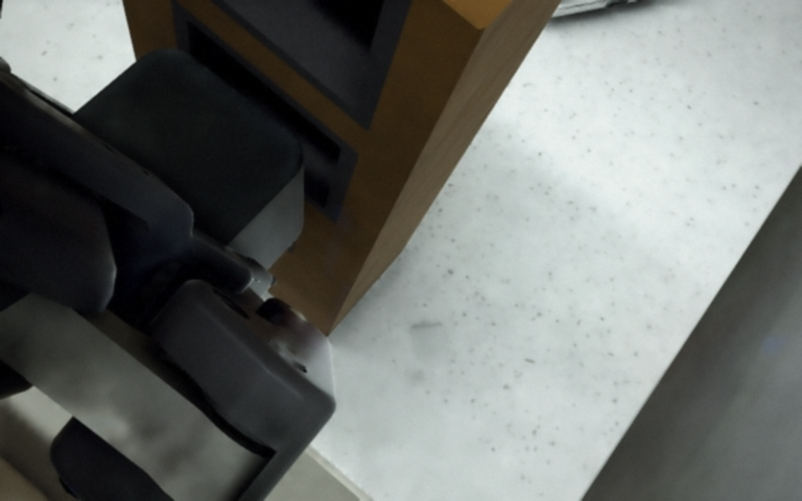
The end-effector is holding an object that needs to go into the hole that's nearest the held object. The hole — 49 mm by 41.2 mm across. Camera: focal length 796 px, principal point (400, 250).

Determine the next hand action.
Turn the object 5° clockwise, as seen from its tail end. Then push it straight in.
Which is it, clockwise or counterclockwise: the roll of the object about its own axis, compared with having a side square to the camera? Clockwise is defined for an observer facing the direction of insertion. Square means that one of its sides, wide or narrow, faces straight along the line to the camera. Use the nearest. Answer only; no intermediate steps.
Counterclockwise
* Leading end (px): (247, 133)
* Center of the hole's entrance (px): (261, 122)
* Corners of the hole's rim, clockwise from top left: (186, 18), (342, 148), (324, 209), (195, 100)
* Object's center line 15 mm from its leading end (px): (207, 172)
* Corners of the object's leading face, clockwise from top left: (180, 42), (307, 142), (305, 212), (199, 127)
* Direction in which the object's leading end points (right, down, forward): [0.62, -0.70, 0.36]
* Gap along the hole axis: 5.1 mm
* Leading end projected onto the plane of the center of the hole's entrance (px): (261, 121)
